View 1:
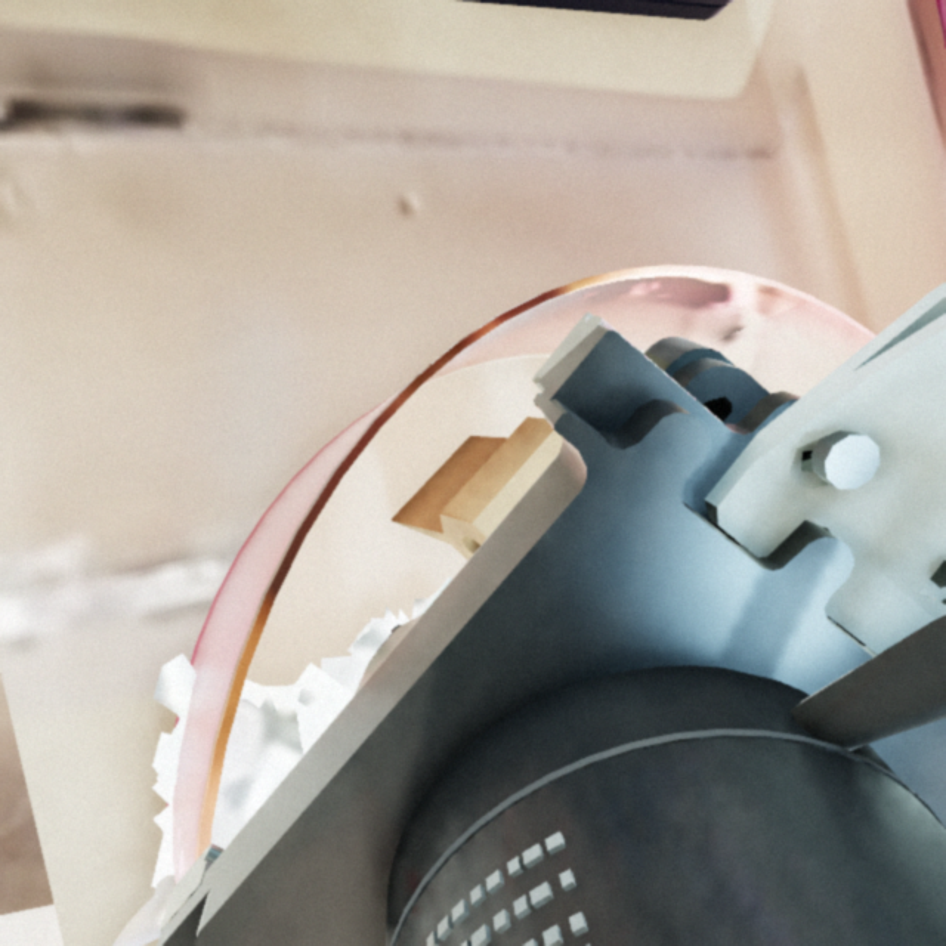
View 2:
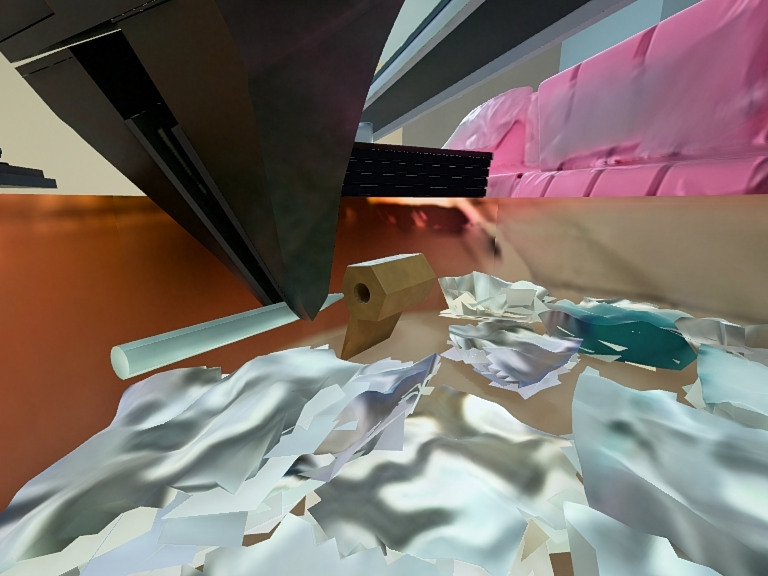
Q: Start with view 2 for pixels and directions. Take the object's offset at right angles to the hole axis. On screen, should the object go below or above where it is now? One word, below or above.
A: below

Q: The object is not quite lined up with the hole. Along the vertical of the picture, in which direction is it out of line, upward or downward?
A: Upward

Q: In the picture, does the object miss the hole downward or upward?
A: It misses upward in the picture.

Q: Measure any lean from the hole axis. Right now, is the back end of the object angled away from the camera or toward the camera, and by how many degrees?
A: Toward the camera, 10 degrees
